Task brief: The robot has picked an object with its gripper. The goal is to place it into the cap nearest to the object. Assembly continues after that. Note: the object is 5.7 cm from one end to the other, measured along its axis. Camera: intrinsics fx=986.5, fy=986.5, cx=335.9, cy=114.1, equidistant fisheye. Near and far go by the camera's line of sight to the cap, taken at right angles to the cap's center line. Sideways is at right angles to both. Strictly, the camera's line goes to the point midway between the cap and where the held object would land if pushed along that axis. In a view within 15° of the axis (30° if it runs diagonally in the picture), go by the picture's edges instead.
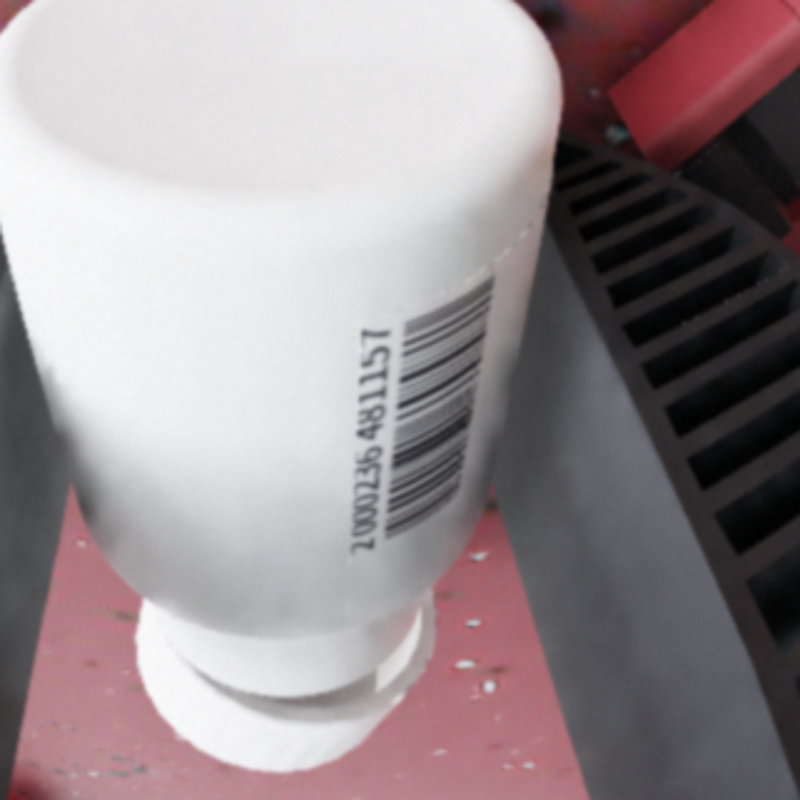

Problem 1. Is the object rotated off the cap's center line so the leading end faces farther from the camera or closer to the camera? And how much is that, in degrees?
farther, 7°
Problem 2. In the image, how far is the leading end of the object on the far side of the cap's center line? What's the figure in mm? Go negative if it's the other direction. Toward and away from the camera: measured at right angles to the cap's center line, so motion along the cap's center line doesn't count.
-3.3
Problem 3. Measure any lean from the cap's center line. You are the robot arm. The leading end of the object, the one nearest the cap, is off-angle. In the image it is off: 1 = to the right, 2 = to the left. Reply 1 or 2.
1
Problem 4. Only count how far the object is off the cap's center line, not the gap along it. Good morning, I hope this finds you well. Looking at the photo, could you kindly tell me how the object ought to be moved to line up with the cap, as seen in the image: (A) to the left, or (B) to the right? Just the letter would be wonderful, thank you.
B
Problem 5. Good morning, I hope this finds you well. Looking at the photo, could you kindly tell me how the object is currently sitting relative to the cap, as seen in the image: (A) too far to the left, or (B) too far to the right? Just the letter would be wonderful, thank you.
A
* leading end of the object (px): (286, 574)
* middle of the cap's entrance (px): (299, 593)
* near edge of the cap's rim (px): (247, 693)
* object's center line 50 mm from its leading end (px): (269, 141)
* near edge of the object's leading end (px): (232, 687)
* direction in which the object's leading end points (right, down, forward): [-0.01, 0.84, 0.54]
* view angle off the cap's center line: 34°
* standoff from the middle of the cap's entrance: 6.9 mm
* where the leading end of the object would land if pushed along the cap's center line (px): (270, 608)
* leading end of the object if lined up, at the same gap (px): (317, 559)
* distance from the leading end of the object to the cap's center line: 3.8 mm
